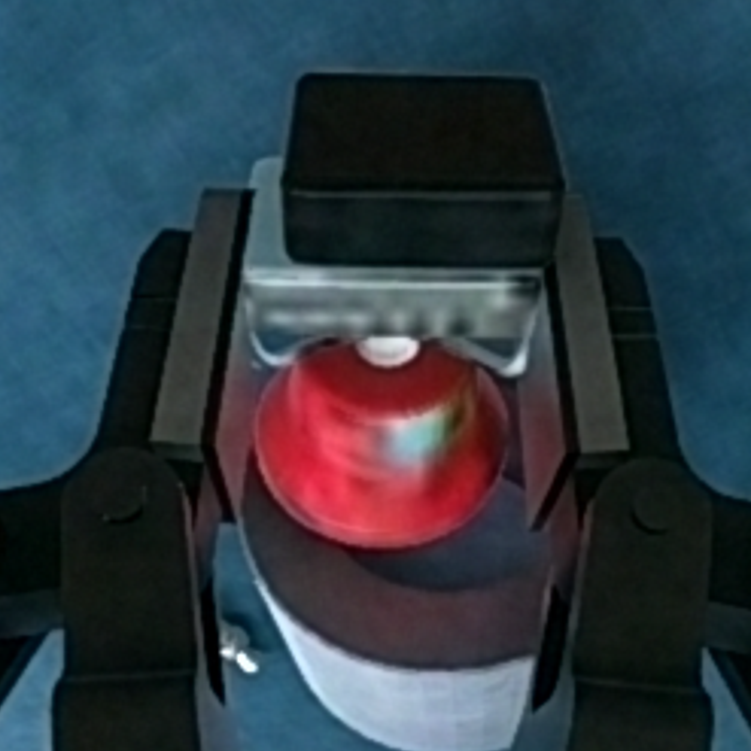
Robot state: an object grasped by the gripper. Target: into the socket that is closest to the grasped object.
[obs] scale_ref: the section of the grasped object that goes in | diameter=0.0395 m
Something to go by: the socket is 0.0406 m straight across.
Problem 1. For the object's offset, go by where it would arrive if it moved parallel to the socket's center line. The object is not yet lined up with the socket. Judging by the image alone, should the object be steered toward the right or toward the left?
Toward the right
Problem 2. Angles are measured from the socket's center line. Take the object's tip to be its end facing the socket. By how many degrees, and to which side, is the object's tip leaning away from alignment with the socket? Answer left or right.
7 degrees, left
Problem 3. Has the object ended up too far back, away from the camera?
Yes
